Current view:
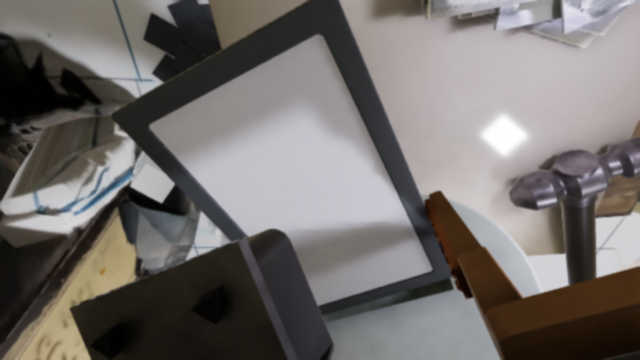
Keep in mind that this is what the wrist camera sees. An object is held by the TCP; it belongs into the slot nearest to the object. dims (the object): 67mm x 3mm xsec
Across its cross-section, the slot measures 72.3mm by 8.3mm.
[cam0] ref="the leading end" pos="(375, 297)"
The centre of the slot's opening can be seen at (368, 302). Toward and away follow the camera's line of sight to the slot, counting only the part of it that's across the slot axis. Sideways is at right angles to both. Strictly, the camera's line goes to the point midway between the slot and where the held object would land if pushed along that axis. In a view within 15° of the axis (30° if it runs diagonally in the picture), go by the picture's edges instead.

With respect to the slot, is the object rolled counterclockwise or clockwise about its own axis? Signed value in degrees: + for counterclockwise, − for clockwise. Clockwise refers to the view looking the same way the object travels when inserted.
2
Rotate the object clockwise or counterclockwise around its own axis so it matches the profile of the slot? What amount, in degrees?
2 deg clockwise
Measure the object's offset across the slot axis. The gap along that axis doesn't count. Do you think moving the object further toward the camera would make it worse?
Yes
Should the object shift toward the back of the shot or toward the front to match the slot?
Toward the back
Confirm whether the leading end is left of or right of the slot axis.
Right
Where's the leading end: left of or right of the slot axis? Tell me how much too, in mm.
4 mm right
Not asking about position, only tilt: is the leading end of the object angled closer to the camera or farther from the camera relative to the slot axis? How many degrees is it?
0 deg
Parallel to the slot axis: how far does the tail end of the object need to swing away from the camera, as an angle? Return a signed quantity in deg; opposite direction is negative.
0
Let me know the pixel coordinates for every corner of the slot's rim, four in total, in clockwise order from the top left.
(297, 313), (447, 272), (454, 289), (296, 330)
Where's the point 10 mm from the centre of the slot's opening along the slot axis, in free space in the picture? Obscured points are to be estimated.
(360, 290)
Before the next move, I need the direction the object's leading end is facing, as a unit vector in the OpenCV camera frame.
[0.45, 0.71, 0.54]
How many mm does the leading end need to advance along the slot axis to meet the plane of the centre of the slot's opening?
3 mm
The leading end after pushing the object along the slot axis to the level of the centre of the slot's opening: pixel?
(378, 301)
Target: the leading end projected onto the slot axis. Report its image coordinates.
(366, 298)
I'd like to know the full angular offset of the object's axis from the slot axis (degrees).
0
